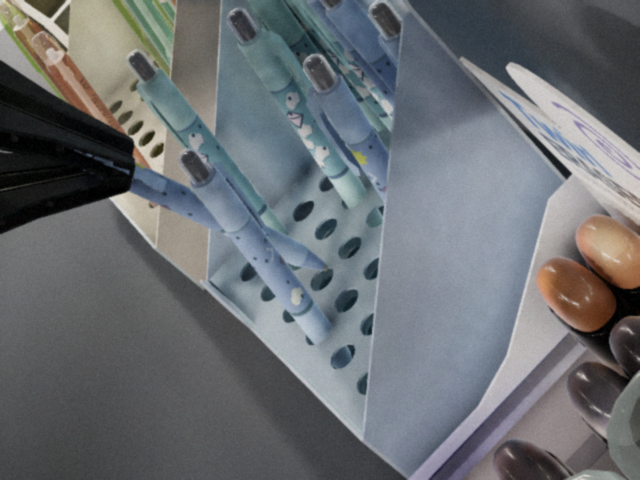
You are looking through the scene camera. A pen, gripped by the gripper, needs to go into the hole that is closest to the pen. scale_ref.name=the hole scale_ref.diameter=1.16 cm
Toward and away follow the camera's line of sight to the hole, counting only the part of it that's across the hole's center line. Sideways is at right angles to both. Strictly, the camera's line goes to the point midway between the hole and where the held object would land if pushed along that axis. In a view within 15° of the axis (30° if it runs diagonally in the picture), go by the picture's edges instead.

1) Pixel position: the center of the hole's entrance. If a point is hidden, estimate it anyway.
[321, 279]
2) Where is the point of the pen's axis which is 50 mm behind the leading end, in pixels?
[227, 221]
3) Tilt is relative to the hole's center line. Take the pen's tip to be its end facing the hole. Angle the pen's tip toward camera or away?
away
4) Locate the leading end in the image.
[326, 268]
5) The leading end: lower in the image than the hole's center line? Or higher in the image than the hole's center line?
higher
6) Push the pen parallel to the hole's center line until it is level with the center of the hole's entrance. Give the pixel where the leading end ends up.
[328, 269]
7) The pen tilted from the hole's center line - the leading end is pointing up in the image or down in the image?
up
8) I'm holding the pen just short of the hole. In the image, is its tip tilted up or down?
Up
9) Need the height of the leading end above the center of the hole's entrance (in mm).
0.8 mm
